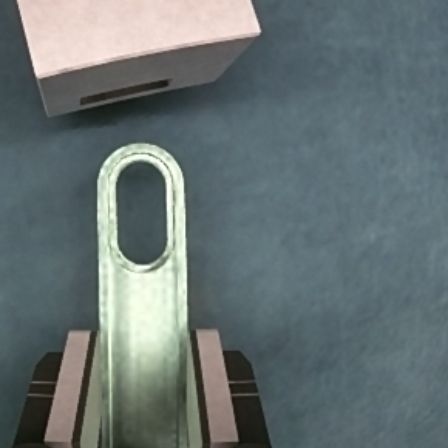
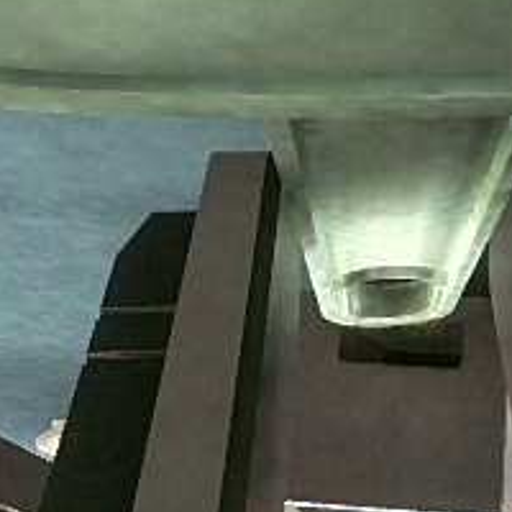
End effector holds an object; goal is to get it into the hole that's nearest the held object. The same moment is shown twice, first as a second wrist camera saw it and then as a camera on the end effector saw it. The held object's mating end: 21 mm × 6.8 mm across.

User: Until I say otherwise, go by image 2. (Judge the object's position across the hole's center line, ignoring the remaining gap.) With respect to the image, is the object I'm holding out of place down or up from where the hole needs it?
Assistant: up
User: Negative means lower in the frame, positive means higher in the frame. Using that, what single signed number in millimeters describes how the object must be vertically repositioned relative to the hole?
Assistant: -3.5 mm
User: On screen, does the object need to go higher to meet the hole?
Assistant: No
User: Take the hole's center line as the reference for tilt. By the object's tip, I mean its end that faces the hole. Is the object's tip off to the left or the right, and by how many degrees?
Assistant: The left, 12°
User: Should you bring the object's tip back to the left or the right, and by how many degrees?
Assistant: The right, 12°
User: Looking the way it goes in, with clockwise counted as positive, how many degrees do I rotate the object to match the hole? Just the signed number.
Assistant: +8
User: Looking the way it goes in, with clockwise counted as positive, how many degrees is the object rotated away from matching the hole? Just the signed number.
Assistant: -8
